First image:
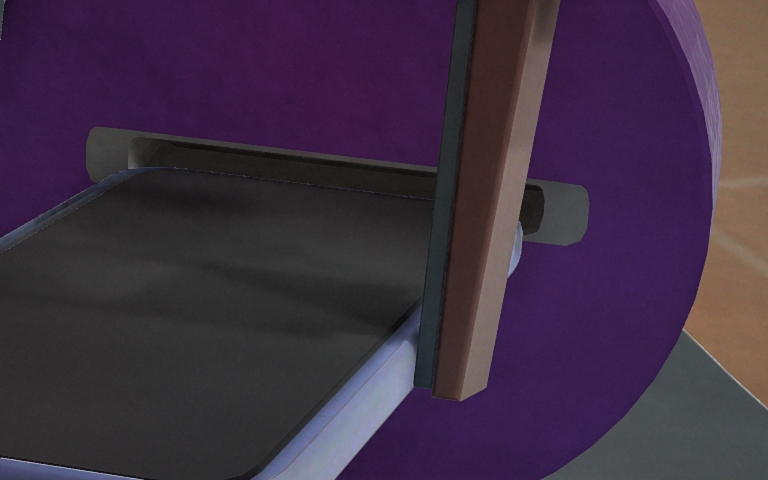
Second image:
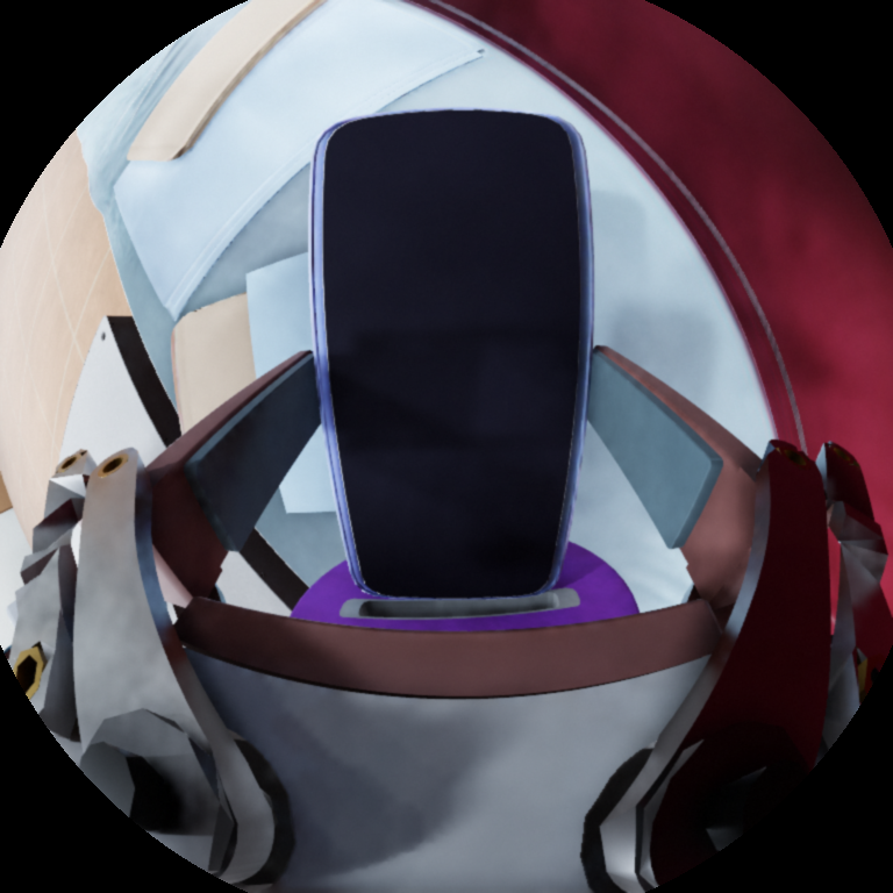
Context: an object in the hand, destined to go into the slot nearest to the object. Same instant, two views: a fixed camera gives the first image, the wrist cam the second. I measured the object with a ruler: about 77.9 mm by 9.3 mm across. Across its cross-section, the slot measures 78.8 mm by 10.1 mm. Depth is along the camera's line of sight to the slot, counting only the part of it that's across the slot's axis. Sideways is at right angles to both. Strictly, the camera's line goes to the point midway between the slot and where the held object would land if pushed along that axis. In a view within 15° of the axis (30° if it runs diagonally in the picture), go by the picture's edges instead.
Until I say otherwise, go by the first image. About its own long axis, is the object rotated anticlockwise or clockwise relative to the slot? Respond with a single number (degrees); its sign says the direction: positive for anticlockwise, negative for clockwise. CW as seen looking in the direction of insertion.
1

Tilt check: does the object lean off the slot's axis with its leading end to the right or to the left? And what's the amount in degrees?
7 degrees right

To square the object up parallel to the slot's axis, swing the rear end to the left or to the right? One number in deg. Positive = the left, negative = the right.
-7

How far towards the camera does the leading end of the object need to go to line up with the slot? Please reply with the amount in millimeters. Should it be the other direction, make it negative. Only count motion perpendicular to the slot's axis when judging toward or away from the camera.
2.0

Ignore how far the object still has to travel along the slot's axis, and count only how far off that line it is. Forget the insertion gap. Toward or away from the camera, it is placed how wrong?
Too far away from the camera

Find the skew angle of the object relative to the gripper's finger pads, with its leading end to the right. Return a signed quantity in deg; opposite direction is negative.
0

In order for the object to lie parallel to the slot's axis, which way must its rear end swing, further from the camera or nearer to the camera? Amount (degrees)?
4 degrees further

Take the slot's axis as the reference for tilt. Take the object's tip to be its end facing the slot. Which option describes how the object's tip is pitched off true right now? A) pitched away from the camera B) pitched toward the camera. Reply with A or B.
A
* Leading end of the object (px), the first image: [327, 206]
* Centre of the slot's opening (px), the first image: [333, 186]
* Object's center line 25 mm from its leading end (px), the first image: [287, 237]
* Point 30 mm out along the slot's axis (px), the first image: [299, 242]
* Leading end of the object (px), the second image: [455, 594]
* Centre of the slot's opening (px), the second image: [457, 607]
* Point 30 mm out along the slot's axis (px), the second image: [449, 543]
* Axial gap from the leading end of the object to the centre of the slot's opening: 5.4 mm
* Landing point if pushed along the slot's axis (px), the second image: [457, 604]
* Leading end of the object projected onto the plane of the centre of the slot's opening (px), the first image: [333, 197]

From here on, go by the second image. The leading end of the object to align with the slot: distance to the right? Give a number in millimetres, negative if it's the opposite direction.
-0.2
